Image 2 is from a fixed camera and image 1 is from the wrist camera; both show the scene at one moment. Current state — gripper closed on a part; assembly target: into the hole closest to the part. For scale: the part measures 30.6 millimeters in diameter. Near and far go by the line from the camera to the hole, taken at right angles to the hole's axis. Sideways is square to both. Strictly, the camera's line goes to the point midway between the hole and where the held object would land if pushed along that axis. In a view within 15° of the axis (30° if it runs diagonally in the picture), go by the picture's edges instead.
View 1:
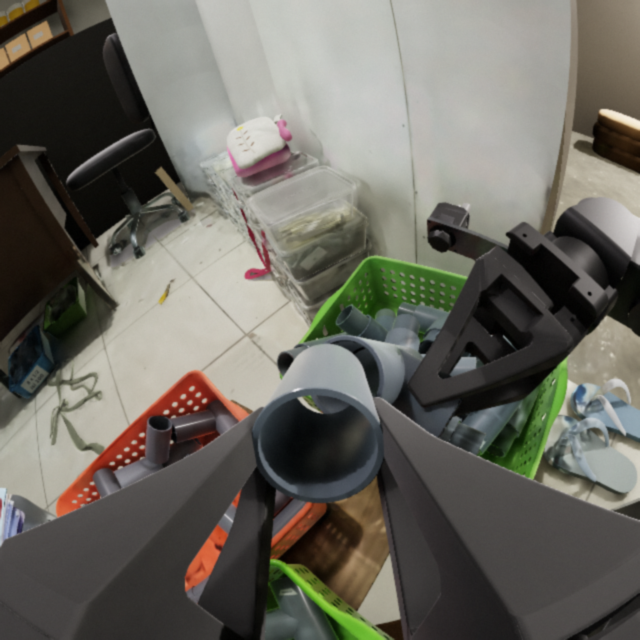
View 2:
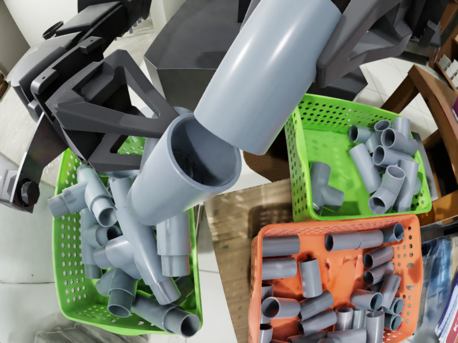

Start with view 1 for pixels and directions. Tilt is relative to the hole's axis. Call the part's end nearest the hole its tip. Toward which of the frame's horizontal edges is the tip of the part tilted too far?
Toward the top edge
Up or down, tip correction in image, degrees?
Down 16°
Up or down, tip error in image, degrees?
Up 16°
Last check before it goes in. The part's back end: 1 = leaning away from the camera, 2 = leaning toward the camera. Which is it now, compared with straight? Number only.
2
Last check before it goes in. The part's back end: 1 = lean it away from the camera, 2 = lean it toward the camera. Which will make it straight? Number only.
1
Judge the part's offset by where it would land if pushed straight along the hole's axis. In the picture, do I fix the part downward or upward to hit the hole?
Fix it upward in the picture.
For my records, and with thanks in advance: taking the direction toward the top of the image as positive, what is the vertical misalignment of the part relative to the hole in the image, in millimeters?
-0.8 mm
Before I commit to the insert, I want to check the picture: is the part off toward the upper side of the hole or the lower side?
It's off toward the lower side in the picture.
